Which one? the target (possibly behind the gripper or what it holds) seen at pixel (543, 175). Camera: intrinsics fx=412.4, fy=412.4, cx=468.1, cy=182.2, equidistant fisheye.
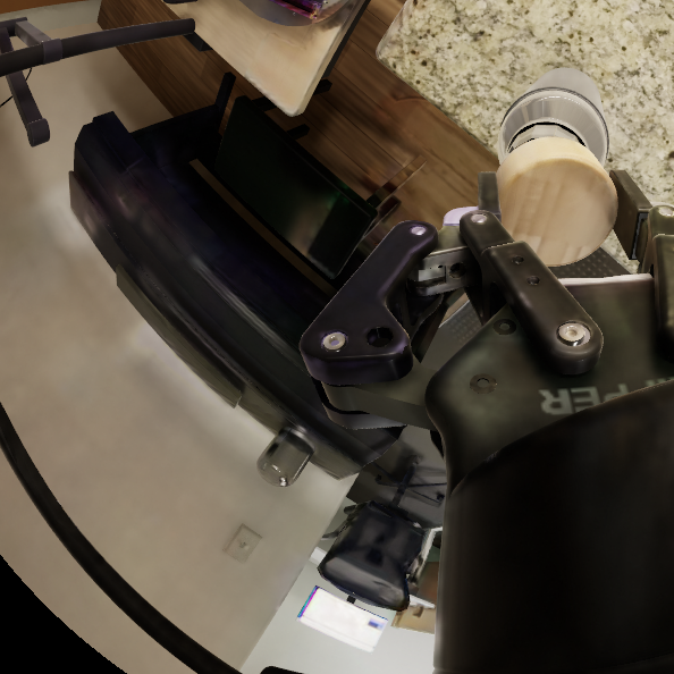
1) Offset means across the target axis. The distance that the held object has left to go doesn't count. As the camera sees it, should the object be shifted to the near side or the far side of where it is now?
the far side
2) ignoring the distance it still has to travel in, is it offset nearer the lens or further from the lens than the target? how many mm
nearer the lens, 4 mm
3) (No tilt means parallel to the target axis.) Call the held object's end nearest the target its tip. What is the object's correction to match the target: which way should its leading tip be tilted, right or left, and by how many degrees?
Right, 15 degrees
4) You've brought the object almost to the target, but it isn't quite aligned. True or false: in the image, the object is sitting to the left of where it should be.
False
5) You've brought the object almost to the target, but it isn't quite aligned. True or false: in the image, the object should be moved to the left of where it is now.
True
